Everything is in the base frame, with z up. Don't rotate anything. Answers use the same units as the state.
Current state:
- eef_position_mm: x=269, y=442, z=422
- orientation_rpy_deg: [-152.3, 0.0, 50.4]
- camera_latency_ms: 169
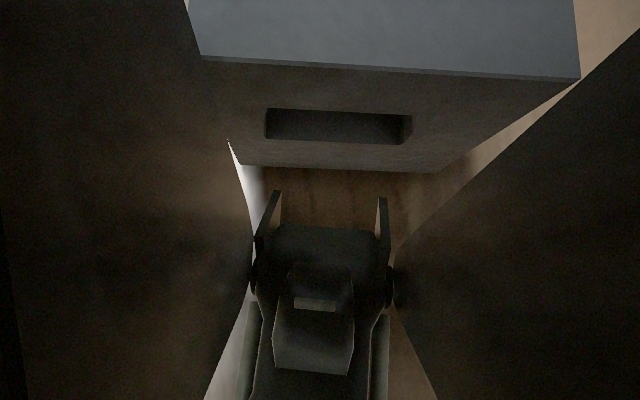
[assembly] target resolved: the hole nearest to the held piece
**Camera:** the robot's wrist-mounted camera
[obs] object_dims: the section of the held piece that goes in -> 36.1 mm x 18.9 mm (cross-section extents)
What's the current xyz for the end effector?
x=269, y=442, z=422

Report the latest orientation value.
[-152.3, 0.0, 50.4]
